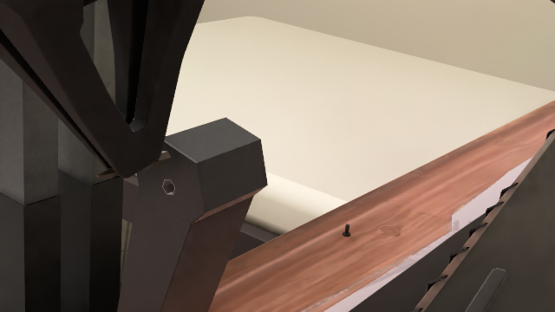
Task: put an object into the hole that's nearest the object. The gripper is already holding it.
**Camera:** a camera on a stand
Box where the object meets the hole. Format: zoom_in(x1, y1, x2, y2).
zoom_in(90, 100, 220, 230)
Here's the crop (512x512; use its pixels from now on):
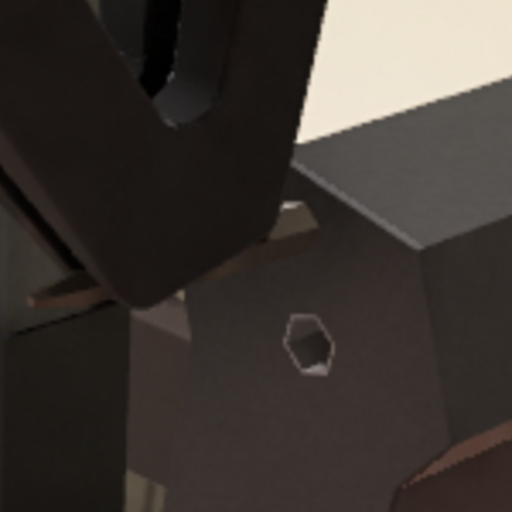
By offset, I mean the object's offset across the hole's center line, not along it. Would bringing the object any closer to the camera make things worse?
Yes
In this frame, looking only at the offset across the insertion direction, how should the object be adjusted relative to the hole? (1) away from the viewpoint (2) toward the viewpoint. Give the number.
1
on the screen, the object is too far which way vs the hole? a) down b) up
b
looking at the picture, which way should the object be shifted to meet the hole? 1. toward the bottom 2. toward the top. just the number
1
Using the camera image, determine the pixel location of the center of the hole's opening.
(309, 344)
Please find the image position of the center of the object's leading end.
(299, 226)
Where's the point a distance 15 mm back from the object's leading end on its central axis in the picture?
(160, 265)
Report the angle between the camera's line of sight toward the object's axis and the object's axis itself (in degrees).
47
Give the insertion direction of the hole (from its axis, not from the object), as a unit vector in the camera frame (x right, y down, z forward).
[0.58, -0.24, 0.78]
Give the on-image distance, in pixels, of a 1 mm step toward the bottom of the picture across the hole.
12.1
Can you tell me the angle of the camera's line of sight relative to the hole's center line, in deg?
47
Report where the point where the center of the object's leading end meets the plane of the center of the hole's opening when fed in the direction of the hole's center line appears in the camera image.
(325, 217)
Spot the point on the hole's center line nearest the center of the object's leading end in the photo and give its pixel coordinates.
(283, 354)
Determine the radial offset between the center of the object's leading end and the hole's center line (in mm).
11.6
